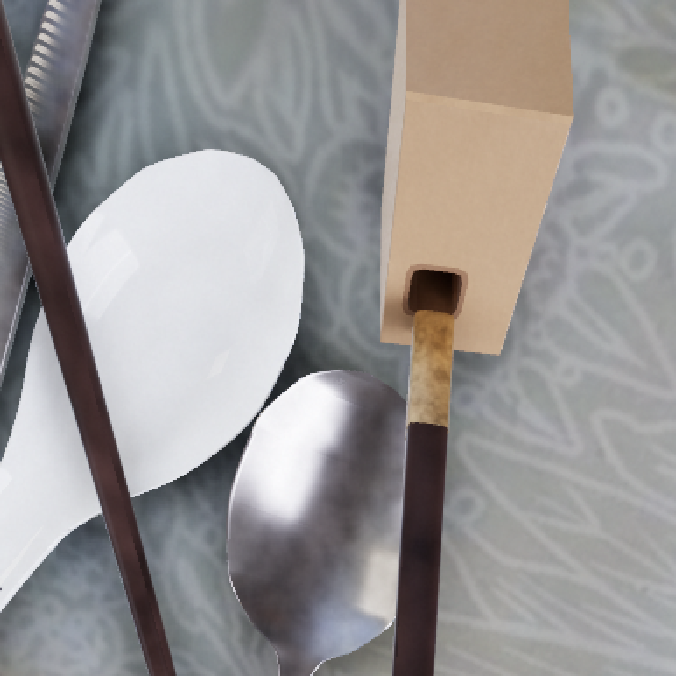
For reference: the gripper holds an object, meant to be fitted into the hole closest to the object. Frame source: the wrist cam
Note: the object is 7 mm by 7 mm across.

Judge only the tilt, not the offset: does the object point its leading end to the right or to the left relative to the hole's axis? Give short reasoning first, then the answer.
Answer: Leading end at (433, 323)
50 mm back along its center line: (417, 592)
If it were straight, that would be at (434, 593)
The difference has a component of 16.7 px to the left
At about 6.21 px/mm, that's 16.7 / 6.21 = 2.7 mm
Its back end leans asin(2.7 / 50) = 3° that way, so its leading end points to the right
Answer: Right

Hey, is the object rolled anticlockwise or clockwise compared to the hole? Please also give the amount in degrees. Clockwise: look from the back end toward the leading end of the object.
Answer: 1° anticlockwise

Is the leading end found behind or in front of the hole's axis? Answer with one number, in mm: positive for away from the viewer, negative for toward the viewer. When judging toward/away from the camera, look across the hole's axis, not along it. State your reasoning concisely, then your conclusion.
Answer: Leading end at (433, 323), hole at (434, 293)
Gap along the axis ≈ 1.8 mm
Pushed straight in, it lands at (433, 314)
Its miss has a component of 20.7 px away from the viewer
Scale that way ≈ 4.96 px/mm
Offset = 20.7 / 4.96 = 4.2 mm
Answer: 4.2

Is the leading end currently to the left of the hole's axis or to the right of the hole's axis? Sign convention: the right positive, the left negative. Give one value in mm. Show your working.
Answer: Leading end at (433, 323), hole at (434, 293)
Gap along the axis ≈ 1.8 mm
Pushed straight in, it lands at (433, 314)
Its miss has a component of 1.4 px to the left
Scale that way ≈ 5.87 px/mm
Offset = 1.4 / 5.87 = 0.2 mm
Answer: -0.2
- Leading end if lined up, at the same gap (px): (434, 302)
